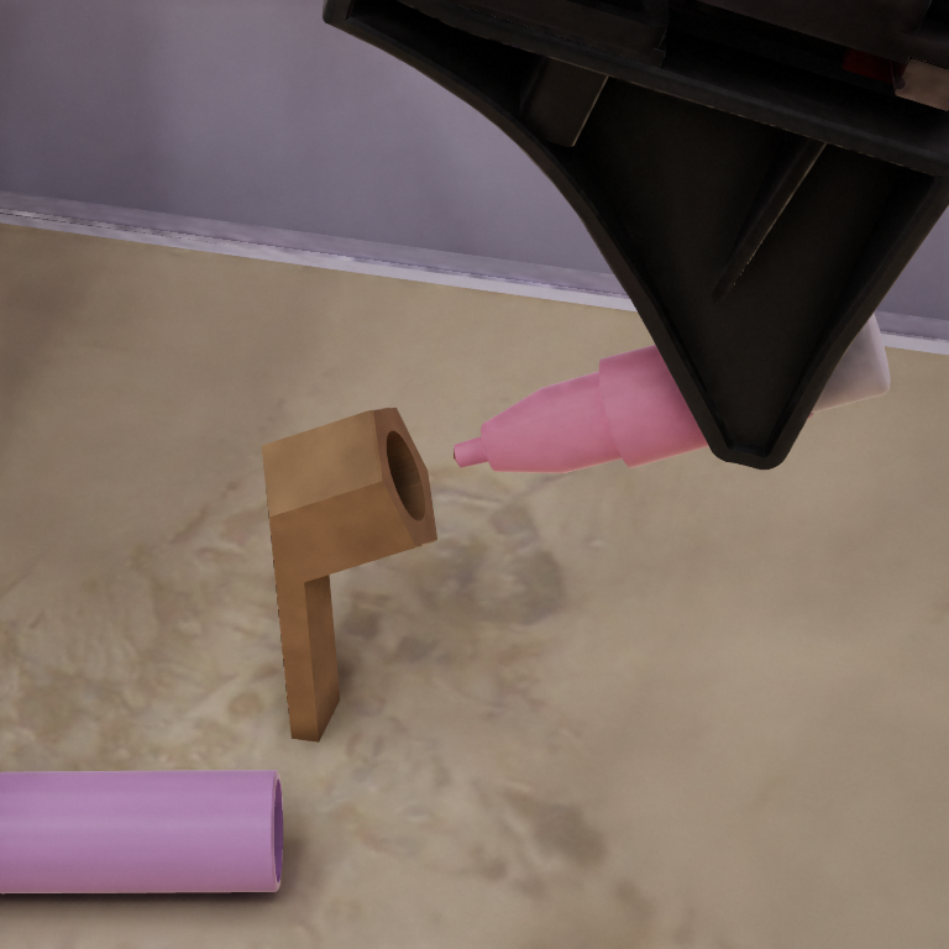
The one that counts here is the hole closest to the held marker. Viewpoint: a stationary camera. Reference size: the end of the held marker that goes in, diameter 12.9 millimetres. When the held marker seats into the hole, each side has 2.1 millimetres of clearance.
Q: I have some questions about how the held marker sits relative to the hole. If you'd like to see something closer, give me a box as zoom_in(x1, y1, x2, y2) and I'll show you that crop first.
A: zoom_in(310, 210, 750, 650)
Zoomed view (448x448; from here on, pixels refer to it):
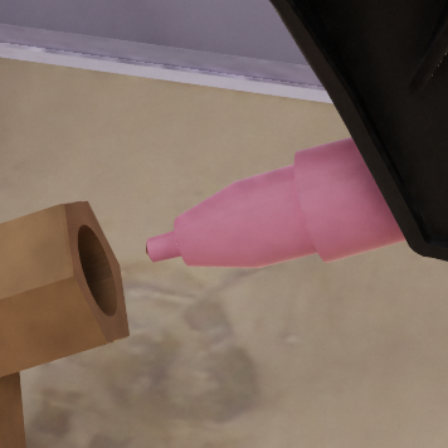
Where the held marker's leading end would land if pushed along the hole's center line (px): (89, 269)
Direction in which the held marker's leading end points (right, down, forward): [-0.94, 0.25, 0.24]
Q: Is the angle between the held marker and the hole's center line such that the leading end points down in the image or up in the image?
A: Up
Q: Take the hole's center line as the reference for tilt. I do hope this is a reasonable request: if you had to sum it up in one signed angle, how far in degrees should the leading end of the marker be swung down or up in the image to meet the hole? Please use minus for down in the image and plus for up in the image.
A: -3°
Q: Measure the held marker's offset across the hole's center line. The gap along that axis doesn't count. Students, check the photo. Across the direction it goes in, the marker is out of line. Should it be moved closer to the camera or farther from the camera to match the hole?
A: Farther
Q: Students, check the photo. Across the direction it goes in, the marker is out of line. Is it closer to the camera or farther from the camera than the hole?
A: Closer
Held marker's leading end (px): (145, 252)
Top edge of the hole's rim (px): (82, 224)
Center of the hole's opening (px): (97, 270)
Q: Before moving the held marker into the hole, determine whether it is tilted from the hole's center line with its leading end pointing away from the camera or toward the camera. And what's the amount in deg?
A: 1 degree toward
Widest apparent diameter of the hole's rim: 96 px
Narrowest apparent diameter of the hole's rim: 27 px
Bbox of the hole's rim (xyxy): [77, 224, 116, 316]
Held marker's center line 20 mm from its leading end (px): (252, 223)
